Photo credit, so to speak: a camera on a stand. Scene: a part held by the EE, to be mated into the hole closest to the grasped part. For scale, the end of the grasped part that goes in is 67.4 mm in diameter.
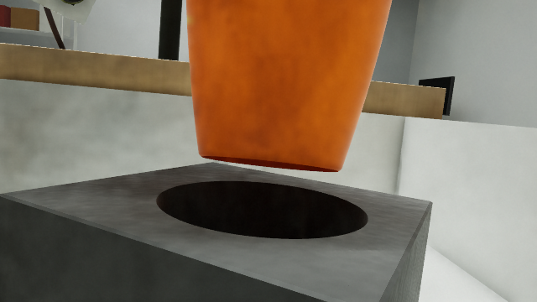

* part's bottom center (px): [269, 164]
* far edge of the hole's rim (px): [265, 182]
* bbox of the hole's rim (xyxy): [156, 181, 368, 238]
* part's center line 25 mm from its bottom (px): [277, 96]
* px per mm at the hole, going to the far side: 0.7
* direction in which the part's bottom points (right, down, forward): [-0.10, 0.99, -0.08]
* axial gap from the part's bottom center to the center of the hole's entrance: 13.3 mm
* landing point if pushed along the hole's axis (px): [266, 201]

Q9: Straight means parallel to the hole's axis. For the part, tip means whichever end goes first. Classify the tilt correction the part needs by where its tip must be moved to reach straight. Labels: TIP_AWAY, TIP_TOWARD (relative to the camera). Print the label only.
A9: TIP_AWAY

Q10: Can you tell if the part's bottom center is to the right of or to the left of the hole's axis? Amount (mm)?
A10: 1.2 mm right

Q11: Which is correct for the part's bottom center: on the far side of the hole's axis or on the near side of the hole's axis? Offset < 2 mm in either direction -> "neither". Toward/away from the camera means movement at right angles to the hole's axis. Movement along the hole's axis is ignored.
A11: far side

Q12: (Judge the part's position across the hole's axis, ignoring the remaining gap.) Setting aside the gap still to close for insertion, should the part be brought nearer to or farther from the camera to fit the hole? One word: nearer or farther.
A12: nearer
